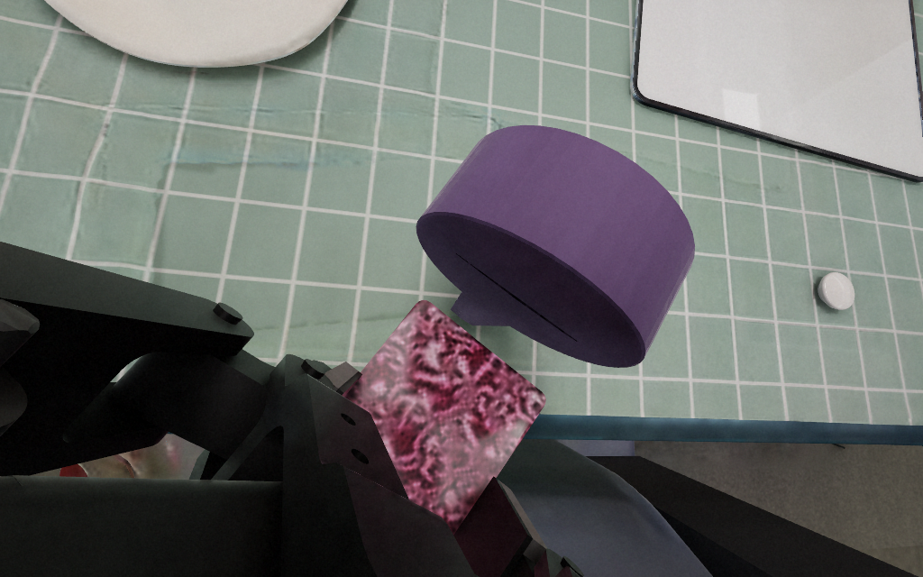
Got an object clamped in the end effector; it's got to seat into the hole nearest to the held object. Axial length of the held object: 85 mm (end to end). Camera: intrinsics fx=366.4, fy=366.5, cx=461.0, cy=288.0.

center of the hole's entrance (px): (517, 298)
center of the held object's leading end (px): (486, 347)
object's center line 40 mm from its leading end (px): (412, 446)
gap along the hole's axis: 21.8 mm
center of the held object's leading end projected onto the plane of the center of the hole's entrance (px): (519, 295)
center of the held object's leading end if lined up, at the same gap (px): (485, 348)
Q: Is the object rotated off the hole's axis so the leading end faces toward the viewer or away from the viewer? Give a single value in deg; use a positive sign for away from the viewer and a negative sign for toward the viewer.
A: -3
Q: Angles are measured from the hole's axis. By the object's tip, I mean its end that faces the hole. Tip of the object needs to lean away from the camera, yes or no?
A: Yes
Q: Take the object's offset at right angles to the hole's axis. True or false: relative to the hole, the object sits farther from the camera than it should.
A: False
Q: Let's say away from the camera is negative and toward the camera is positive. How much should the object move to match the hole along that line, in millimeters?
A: -4.7 mm
